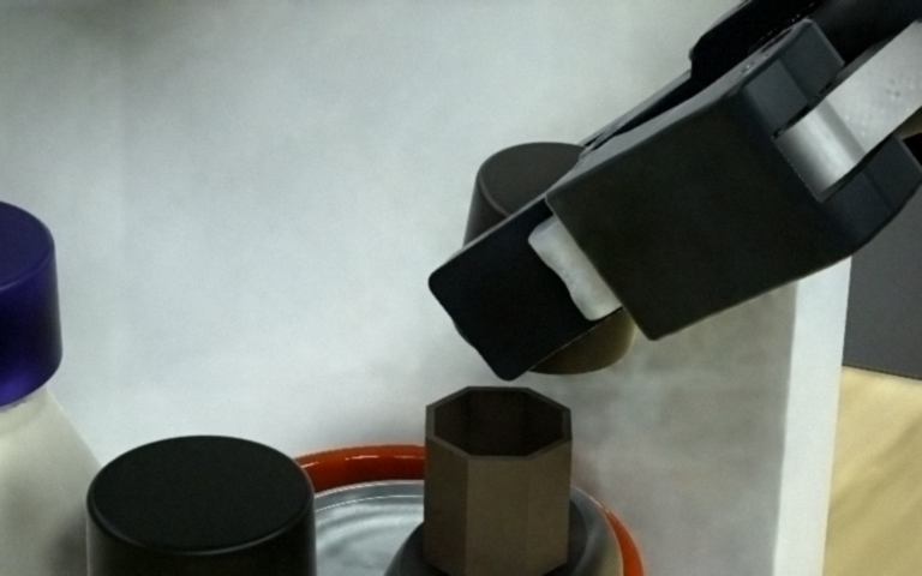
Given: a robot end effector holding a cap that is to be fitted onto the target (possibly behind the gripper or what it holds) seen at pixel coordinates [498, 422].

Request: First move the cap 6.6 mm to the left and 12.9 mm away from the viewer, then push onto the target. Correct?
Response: Not yet. That move goes the wrong way. Tilt the cap's upper end 7 deg to the left and 4 deg away from the viewer, pivoting on its leading end. Move the cap 6.6 mm to the left and 12.9 mm toward the viewer. Then guide it straight on.

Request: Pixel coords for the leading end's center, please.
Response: (542, 324)

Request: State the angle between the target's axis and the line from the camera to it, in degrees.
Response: 60 deg

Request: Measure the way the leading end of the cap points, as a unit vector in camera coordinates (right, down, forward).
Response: [-0.13, 0.84, 0.52]

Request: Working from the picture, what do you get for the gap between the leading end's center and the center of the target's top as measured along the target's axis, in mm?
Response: 11.1 mm

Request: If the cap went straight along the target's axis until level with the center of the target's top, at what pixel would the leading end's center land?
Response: (540, 383)

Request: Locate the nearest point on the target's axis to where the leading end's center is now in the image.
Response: (500, 361)
